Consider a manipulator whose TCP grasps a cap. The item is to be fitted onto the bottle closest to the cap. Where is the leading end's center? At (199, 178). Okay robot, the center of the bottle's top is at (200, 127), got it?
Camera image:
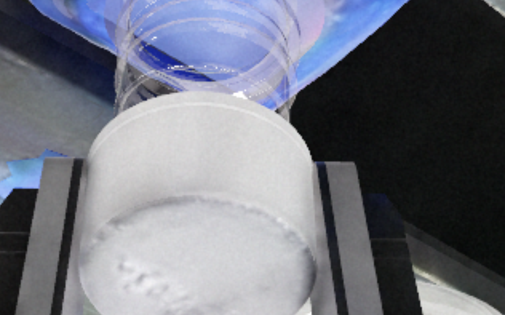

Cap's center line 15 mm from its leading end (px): (197, 240)
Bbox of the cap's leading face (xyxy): [85, 90, 312, 253]
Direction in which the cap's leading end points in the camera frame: [0.02, -0.69, 0.72]
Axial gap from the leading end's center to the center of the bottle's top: 15.8 mm
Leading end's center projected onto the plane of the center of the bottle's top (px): (202, 113)

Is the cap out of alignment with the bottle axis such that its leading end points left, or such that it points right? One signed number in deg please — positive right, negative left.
-1

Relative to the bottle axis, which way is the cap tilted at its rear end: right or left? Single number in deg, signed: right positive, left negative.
1

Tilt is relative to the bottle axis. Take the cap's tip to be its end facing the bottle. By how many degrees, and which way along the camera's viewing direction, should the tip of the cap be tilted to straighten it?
6° toward the camera

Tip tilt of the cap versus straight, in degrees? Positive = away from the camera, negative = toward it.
+6°

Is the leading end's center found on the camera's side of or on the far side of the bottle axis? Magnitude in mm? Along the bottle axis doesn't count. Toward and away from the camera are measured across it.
3.8 mm to the camera's side

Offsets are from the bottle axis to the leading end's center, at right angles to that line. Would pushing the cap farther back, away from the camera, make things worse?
No
